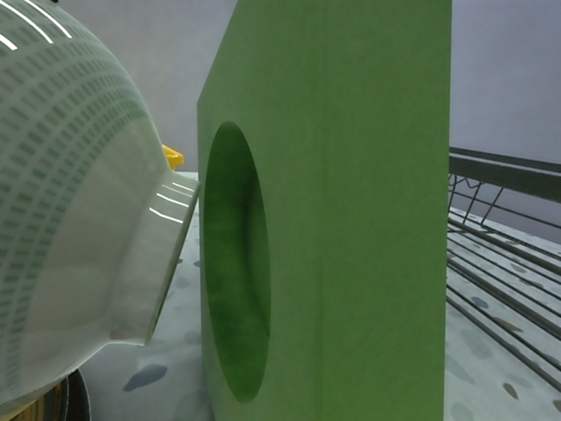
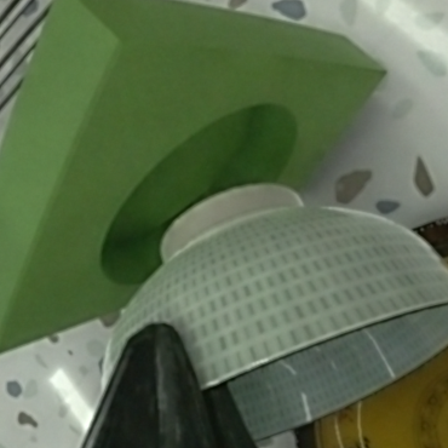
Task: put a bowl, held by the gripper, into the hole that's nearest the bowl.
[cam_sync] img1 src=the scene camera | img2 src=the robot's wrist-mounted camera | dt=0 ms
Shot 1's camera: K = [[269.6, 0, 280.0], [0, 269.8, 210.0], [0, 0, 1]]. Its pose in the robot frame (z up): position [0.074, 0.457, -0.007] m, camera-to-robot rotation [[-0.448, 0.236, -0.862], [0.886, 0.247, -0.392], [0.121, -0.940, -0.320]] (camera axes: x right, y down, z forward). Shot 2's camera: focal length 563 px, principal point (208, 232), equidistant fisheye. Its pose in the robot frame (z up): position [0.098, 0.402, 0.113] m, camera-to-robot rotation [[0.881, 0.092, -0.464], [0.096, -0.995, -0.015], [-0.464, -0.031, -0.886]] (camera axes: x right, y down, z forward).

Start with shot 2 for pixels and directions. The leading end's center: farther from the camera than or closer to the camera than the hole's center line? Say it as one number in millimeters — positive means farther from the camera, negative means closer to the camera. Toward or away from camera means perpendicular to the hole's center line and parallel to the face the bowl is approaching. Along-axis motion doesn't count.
0

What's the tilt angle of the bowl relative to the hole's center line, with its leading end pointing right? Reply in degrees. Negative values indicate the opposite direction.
17

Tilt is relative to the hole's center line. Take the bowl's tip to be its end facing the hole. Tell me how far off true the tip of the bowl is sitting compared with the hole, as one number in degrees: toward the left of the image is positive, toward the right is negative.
-17°

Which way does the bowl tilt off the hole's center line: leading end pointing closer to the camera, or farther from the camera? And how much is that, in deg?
farther, 10 deg

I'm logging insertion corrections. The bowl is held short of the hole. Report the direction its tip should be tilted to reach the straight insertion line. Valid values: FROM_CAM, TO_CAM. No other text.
TO_CAM
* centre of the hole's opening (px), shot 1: (222, 253)
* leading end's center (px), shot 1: (177, 258)
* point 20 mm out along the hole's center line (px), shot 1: (154, 259)
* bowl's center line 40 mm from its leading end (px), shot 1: (20, 220)
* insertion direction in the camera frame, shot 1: [0.91, -0.02, 0.41]
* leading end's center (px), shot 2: (232, 229)
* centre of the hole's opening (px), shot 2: (205, 201)
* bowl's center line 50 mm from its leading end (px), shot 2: (290, 373)
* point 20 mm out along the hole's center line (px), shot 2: (244, 245)
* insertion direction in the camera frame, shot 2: [-0.62, -0.71, 0.35]
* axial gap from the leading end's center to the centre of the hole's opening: 14 mm
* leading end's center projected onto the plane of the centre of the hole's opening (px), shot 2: (206, 200)
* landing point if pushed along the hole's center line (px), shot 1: (223, 253)

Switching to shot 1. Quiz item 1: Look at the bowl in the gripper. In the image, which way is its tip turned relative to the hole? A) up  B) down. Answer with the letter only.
B

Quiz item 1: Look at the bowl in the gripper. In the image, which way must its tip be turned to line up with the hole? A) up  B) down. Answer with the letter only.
A
